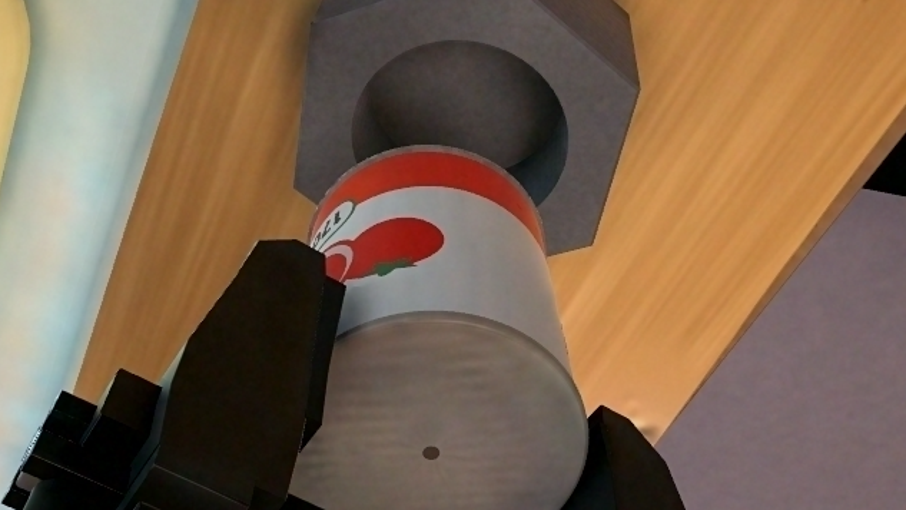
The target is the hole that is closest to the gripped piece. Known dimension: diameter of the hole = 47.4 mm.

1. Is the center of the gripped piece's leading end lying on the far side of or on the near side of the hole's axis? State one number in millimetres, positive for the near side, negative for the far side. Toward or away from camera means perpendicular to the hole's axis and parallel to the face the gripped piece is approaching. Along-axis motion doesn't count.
-4.8

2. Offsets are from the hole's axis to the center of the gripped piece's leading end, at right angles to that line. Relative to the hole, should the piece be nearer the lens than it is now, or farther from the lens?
Nearer

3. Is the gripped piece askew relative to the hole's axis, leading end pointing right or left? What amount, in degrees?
Left, 5.5°

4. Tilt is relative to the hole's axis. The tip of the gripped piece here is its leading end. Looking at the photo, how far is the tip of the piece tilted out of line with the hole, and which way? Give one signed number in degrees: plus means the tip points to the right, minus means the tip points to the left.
-5.5°

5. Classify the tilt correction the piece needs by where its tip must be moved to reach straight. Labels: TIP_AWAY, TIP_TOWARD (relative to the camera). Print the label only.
TIP_TOWARD
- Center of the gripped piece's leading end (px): x=426, y=253
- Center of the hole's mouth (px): x=459, y=142
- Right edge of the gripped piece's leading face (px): x=543, y=266
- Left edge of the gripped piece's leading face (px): x=307, y=239
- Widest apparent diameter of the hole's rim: 218 px
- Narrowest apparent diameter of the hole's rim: 191 px
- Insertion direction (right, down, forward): [0.08, -0.56, 0.82]
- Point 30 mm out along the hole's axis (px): x=448, y=215

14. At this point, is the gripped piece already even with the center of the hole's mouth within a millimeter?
No
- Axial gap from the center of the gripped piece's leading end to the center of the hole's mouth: 37.0 mm
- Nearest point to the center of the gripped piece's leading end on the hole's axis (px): x=445, y=235
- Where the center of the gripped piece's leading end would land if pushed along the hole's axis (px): x=442, y=158
